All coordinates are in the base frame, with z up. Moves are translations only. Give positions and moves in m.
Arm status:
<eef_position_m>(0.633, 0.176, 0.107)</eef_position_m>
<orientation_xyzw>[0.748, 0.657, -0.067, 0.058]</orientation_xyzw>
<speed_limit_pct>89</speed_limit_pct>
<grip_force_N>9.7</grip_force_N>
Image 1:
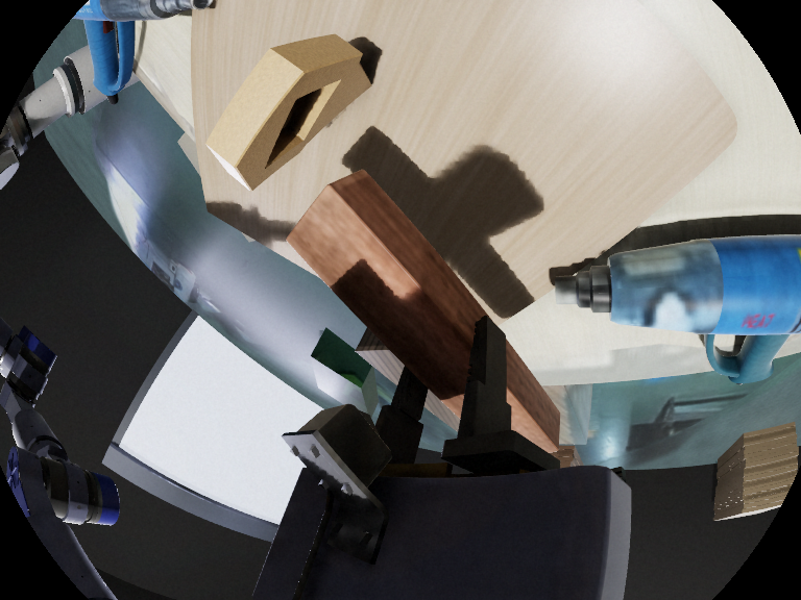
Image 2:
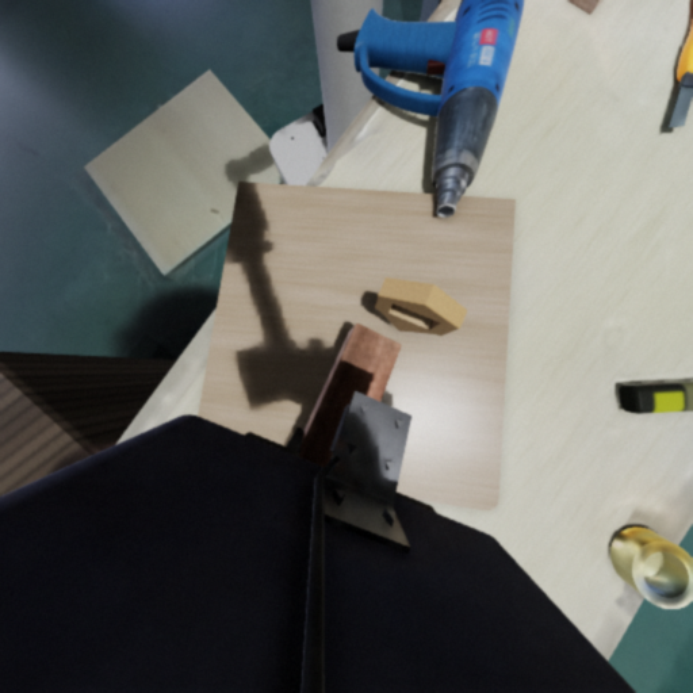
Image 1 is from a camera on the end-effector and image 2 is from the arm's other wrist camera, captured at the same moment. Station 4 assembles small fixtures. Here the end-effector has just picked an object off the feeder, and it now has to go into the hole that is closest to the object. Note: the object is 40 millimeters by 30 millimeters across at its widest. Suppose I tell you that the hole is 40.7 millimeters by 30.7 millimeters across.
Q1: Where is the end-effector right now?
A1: (0.633, 0.176, 0.107)
